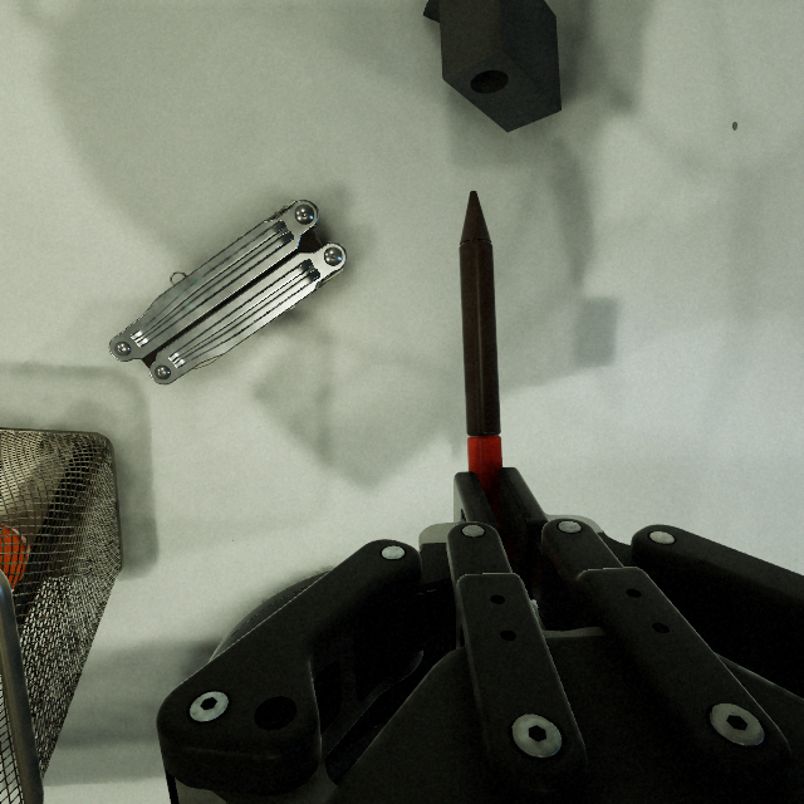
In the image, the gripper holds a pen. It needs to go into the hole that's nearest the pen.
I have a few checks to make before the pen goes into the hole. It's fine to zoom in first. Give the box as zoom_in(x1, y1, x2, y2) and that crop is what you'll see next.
zoom_in(390, 50, 680, 340)
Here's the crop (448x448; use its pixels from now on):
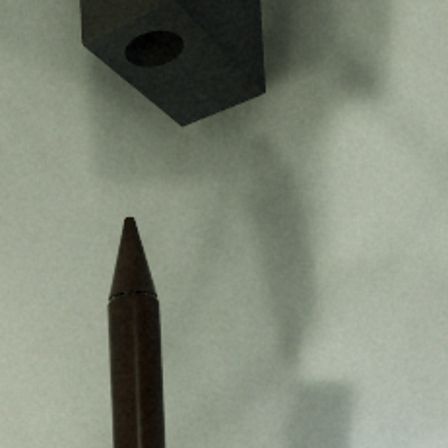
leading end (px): [129, 218]
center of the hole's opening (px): [154, 49]
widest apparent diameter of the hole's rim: 60 px
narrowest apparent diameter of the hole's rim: 35 px
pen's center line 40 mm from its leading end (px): [138, 419]
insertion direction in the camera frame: [-0.04, -1.00, 0.04]
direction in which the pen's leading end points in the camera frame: [-0.04, -1.00, 0.02]
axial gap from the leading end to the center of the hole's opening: 33.9 mm
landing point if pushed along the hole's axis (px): [120, 52]
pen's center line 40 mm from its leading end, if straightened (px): [139, 418]
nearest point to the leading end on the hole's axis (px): [163, 216]
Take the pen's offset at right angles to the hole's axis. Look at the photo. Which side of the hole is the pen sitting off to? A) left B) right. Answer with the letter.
A
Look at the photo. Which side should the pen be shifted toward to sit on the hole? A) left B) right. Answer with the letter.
B
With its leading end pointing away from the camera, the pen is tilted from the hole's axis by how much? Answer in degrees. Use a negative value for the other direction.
-1
